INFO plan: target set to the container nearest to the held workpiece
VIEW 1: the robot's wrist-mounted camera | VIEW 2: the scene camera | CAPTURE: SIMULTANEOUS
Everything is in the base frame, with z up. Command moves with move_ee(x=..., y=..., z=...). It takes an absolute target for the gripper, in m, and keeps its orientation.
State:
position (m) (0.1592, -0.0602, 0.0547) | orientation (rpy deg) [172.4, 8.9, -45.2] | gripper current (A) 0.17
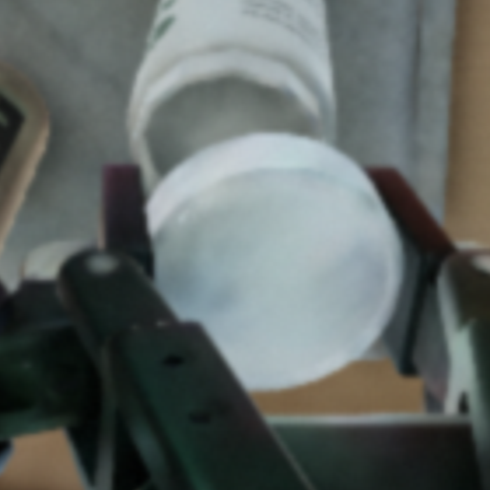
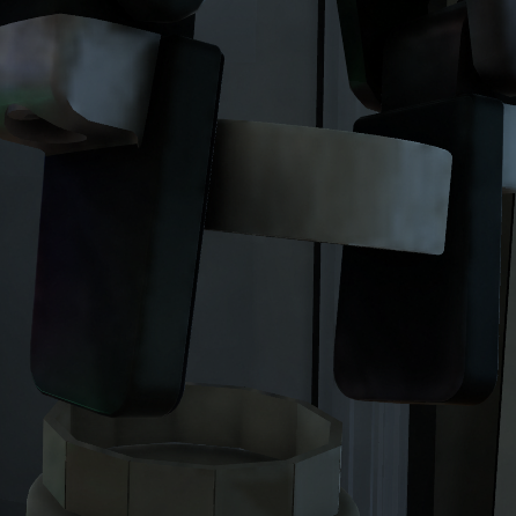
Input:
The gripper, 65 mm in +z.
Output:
move_ee(x=0.1592, y=-0.0602, z=0.1197)
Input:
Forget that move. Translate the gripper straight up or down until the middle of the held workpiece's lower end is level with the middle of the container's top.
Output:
move_ee(x=0.1592, y=-0.0602, z=0.0320)
